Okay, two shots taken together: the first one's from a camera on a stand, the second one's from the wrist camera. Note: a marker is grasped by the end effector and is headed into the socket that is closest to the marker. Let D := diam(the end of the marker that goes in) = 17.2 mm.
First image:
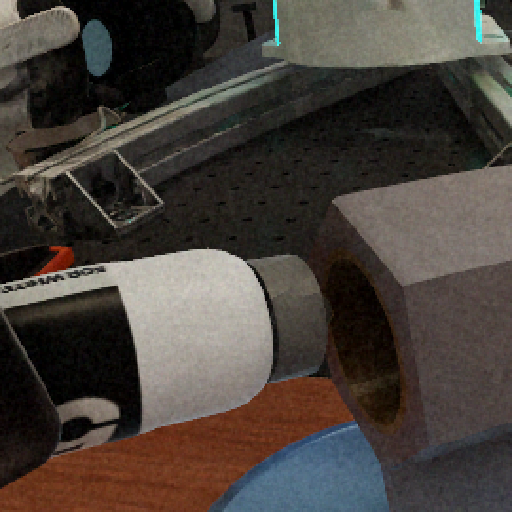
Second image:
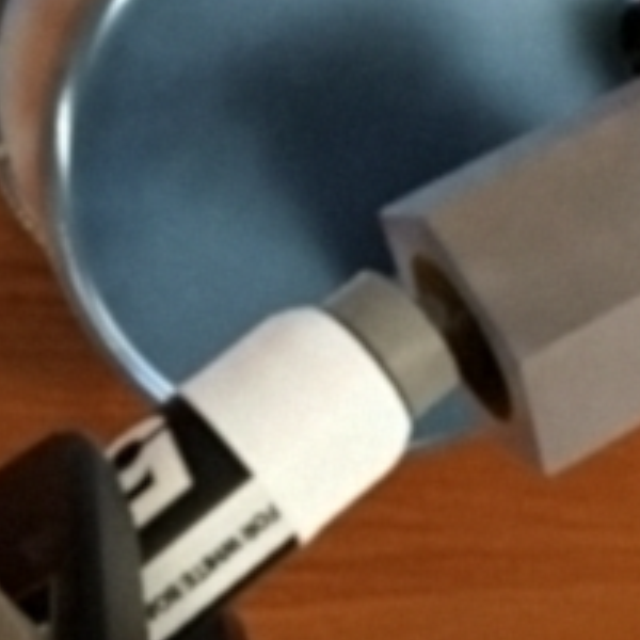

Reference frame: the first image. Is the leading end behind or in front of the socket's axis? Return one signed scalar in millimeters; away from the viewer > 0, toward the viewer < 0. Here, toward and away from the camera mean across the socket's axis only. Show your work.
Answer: The first image: leading end at [330, 309], socket at [361, 342]
The second image: leading end at [440, 303], socket at [461, 339]
Let g be the gap along the axis, d the offset away from the first image's camera, and s the offset downward in the first image
s ≈ -4.2 mm
In the first image it looks 2.1 mm out along the axis: 0.94 g + 0.33 d + 0.01 s = 2.1
In the second image it looks -3.7 mm across the axis (down is positive): -1.0 d - 0.01 s = -3.7
Solving: g = 1.0 mm, d = 3.7 mm
Answer: 3.7

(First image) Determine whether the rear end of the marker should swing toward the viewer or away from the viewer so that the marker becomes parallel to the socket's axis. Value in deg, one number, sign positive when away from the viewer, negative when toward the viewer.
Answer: 10

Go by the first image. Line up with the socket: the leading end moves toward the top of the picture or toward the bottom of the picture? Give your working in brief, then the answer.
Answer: Leading end at [330, 309], socket at [361, 342]
Gap along the axis ≈ 1.0 mm
Pushed straight in, it lands at [339, 307]
Its miss has a component of 40.0 px toward the top of the picture
Scale that way ≈ 9.5 px/mm
Offset = 40.0 / 9.5 = 4.2 mm
Answer: down

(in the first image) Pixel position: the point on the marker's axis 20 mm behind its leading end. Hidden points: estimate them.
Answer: [149, 342]

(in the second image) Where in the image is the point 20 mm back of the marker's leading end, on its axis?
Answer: [268, 443]

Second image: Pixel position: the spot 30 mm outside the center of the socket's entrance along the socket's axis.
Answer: [178, 496]

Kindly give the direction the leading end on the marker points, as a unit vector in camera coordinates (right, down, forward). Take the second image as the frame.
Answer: [0.77, -0.63, 0.02]

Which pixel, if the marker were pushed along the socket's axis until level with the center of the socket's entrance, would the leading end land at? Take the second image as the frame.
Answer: [450, 298]

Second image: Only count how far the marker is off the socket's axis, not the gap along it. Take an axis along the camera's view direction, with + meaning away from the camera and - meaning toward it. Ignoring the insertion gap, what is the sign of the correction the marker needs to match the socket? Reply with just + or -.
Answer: +

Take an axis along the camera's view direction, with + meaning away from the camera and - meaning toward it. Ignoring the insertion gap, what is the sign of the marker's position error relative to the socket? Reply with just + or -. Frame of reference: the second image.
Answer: -
